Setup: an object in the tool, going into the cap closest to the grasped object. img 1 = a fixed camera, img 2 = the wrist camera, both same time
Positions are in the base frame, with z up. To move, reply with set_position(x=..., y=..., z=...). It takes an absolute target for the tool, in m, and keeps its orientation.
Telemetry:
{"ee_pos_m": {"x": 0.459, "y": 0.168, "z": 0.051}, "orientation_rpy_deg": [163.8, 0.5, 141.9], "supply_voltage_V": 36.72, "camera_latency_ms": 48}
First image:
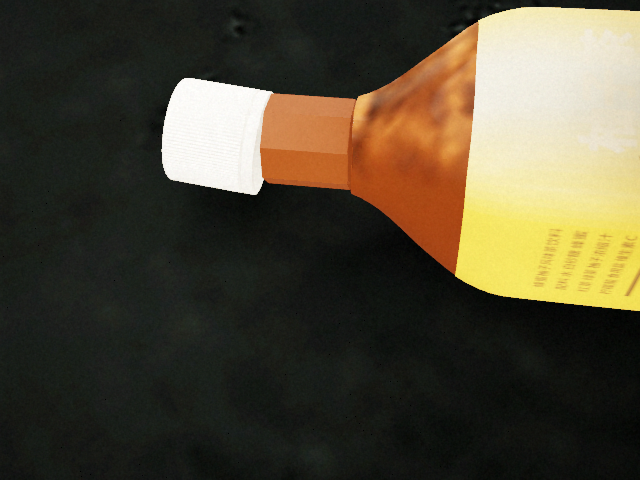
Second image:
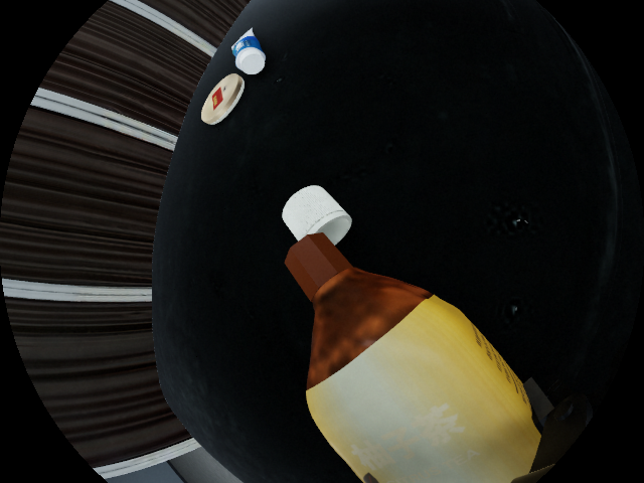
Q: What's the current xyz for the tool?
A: {"x": 0.459, "y": 0.168, "z": 0.051}
